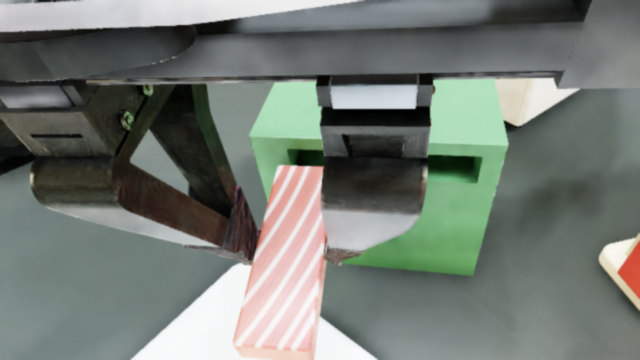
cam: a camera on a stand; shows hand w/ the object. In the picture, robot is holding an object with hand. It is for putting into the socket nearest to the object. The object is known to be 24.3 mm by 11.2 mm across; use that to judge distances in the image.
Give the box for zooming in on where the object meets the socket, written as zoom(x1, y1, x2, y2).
zoom(180, 80, 460, 360)
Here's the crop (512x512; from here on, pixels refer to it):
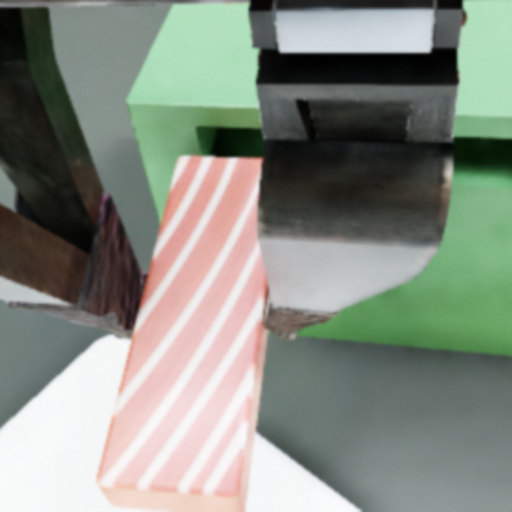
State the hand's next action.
Tilt the object's rear end 4° left and 3° to the near side, pivoting on its leading end. Twist it 2° counterclockwise, as seen from its rear end. Move the object 4 mm right and 5 mm to the near side. Then guide it straight in.
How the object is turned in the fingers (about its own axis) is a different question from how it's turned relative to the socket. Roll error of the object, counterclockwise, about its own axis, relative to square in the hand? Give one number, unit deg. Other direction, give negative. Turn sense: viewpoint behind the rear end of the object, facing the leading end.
-1
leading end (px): [232, 171]
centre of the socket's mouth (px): [257, 152]
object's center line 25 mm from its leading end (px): [216, 260]
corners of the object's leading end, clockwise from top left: [178, 153], [283, 157], [286, 189], [185, 185]
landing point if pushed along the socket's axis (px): [236, 160]
